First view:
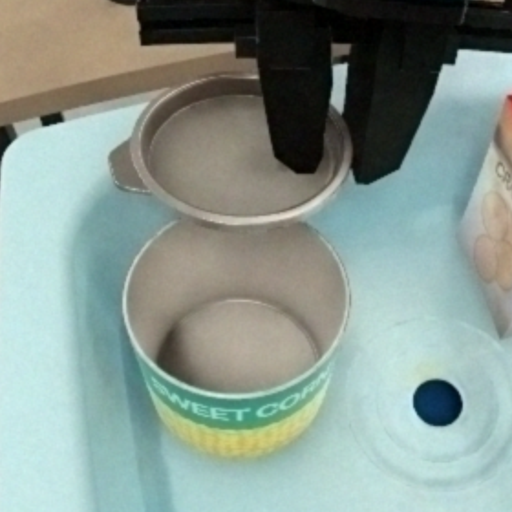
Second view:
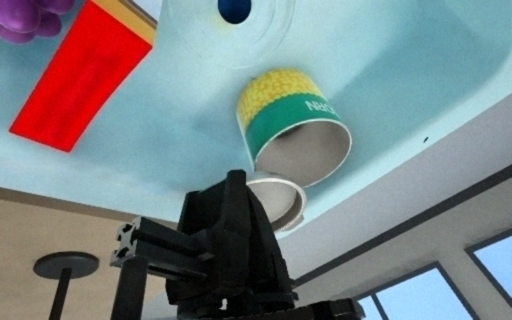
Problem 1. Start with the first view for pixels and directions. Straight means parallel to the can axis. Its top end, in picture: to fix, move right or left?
left
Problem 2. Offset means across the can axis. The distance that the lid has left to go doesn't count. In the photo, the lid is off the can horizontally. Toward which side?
The right side
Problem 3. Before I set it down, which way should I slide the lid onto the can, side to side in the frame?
Left
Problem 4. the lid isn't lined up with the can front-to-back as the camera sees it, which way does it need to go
forward, toward the camera
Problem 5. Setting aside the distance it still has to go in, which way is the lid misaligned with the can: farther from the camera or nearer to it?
Farther
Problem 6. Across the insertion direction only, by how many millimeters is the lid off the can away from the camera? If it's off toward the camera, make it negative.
+37.8 mm
